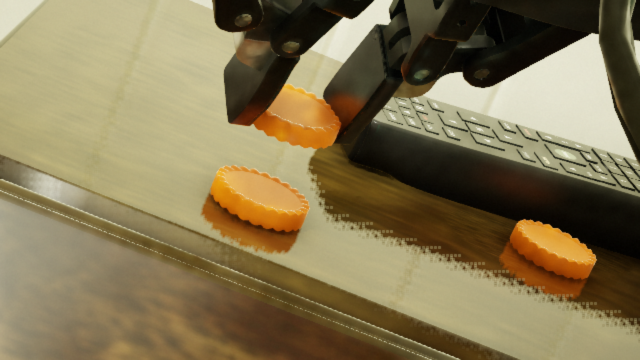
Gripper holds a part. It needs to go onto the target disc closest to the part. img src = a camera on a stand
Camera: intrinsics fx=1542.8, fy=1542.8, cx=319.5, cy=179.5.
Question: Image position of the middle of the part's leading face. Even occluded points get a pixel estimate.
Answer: (287,123)
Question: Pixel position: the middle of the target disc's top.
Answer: (264,188)
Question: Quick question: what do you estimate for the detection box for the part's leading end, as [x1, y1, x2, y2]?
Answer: [239, 98, 334, 149]
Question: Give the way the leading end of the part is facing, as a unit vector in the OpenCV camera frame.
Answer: [-0.35, 0.84, 0.41]
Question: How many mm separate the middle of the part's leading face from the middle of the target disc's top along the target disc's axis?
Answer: 22.7 mm
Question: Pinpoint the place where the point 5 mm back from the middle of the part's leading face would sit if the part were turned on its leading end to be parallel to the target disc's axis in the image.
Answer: (293,109)
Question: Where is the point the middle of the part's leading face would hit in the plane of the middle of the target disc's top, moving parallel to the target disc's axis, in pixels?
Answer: (261,185)
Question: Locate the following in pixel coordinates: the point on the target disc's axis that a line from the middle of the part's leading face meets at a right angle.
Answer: (290,126)
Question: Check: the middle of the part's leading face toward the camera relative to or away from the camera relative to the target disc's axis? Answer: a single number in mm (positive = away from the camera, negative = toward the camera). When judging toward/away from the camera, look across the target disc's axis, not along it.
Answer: 1.4
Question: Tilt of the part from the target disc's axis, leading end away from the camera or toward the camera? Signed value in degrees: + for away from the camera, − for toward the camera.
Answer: 5.8
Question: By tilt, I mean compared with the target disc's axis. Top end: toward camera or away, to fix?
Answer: away
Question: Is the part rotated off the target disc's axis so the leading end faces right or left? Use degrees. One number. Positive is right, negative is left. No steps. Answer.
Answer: 1.1
